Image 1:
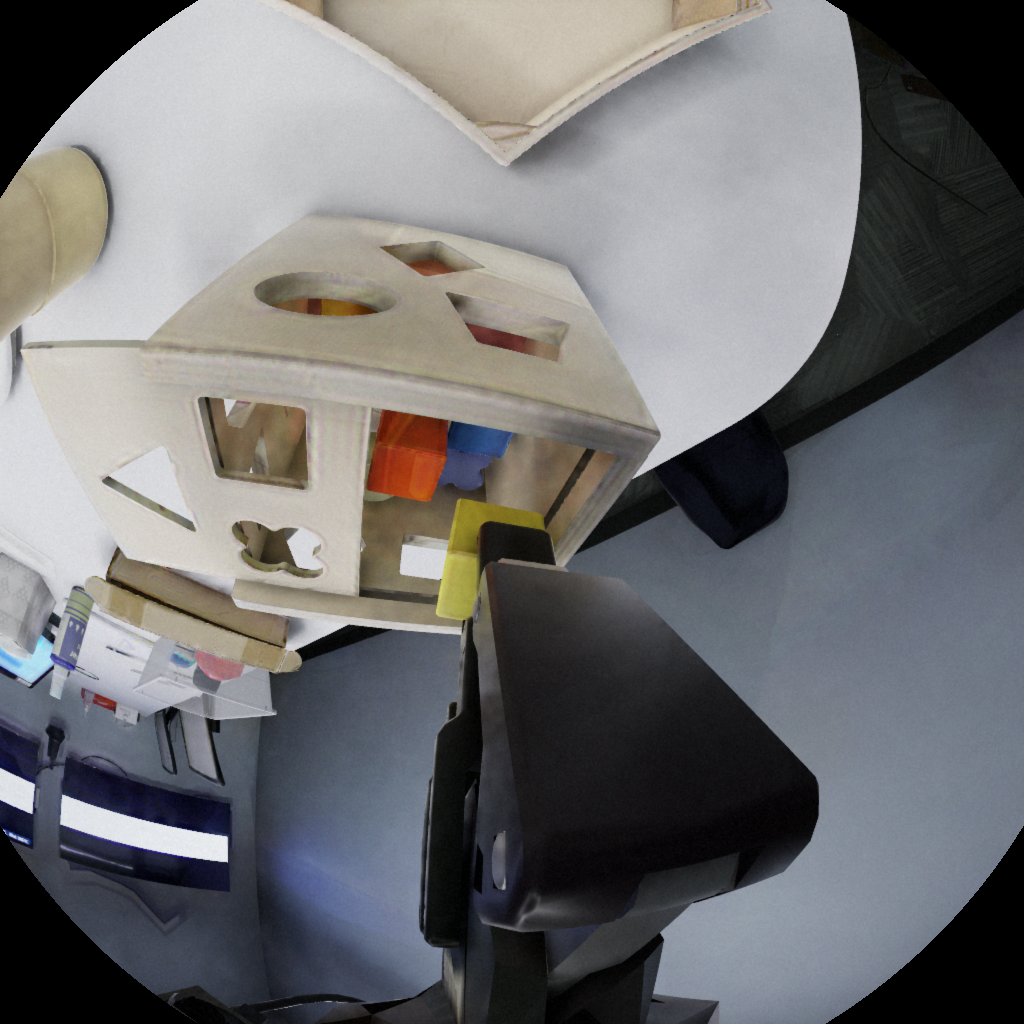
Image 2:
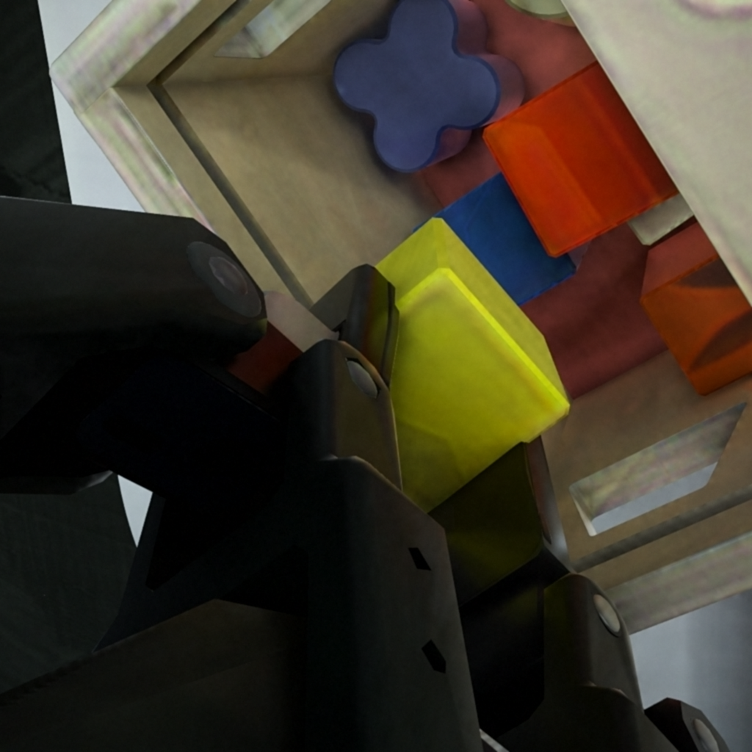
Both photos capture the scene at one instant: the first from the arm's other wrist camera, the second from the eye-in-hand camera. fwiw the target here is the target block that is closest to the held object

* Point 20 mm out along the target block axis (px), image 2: (474, 270)
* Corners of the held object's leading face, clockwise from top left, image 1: (457, 495), (544, 513), (522, 575), (445, 561)
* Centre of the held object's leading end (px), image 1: (492, 538)
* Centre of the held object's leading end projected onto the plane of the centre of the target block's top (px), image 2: (492, 260)
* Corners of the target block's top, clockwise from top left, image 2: (408, 231), (511, 163), (579, 272), (473, 333)
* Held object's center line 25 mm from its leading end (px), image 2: (430, 394)
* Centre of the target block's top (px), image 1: (481, 431)
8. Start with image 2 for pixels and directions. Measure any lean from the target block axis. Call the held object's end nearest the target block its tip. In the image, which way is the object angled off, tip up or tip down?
Tip up
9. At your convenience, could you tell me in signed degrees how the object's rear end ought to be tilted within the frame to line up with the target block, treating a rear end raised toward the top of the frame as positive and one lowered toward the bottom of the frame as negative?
+5.3°
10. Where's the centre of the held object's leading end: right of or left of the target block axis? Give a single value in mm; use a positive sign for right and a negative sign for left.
0.1
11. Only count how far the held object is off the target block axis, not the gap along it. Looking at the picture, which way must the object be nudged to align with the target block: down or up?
Up
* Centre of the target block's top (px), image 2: (491, 251)
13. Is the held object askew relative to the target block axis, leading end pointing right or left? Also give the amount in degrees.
Left, 16.3 degrees
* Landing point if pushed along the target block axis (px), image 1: (485, 429)
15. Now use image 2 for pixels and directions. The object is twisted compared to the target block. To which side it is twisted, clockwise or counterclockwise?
Counterclockwise
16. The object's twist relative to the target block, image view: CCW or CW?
CCW
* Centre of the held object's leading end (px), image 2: (427, 330)
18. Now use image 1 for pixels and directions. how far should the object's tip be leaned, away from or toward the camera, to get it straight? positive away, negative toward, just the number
-16.5°
